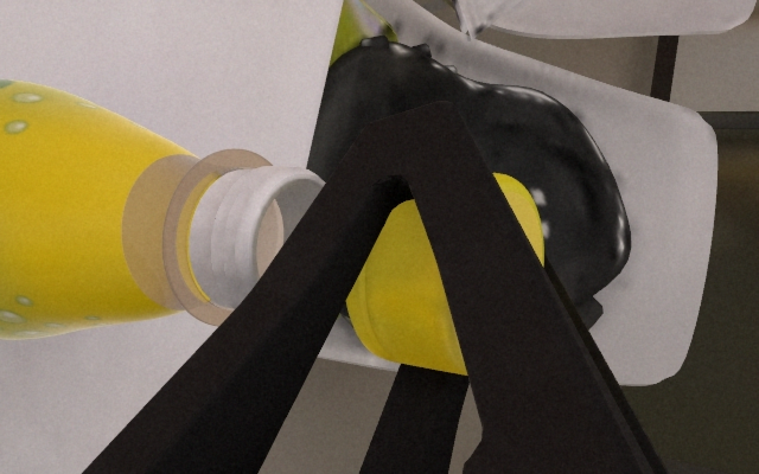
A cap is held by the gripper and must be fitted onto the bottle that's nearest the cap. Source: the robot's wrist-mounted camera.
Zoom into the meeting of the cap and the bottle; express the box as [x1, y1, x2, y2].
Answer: [160, 120, 450, 410]
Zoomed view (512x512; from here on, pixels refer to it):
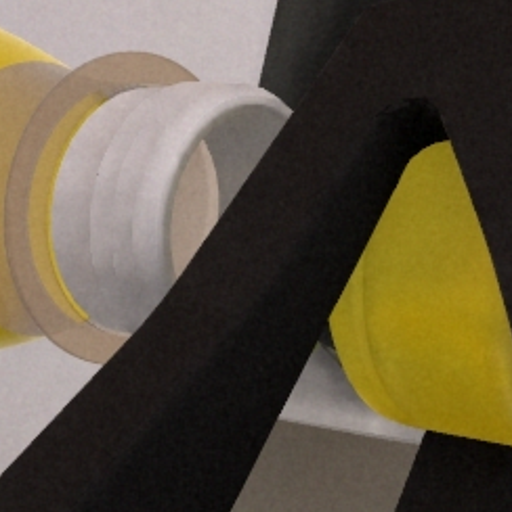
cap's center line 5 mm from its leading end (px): (478, 257)
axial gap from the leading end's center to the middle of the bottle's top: 19.3 mm
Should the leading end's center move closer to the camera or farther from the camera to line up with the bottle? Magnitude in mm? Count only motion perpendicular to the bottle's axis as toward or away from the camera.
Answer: 2.5 mm closer
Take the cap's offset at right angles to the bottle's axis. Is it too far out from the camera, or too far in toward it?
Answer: Too far out from the camera, 2.5 mm.
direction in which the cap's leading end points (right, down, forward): [-0.80, -0.11, 0.59]
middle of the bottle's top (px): (250, 223)
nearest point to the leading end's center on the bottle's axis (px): (416, 244)
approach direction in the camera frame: [-0.82, -0.09, 0.57]
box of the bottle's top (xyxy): [154, 91, 331, 355]
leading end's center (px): (431, 250)
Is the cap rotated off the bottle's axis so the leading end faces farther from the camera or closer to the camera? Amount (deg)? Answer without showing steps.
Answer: 1° farther
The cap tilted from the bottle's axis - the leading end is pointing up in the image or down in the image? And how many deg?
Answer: 1° up
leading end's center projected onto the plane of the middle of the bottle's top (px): (266, 229)
